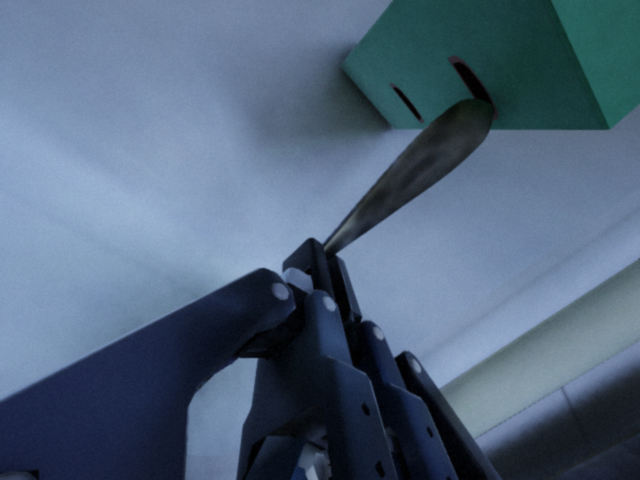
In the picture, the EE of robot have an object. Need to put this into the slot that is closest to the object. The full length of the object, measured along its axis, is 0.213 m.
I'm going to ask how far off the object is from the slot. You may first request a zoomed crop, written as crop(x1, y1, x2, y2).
crop(340, 0, 600, 260)
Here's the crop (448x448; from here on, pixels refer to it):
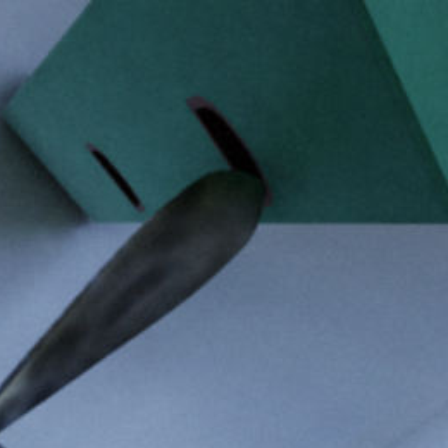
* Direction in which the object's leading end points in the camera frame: [0.71, -0.64, -0.30]
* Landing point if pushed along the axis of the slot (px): [268, 174]
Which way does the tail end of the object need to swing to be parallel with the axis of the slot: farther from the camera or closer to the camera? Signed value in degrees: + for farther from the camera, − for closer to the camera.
-4.2
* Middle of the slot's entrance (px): [235, 153]
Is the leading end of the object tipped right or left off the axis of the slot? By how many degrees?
Right, 4.7 deg
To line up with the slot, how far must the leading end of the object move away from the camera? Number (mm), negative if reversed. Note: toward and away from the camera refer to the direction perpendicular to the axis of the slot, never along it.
2.1
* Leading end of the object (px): [260, 182]
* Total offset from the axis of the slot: 8.3 mm
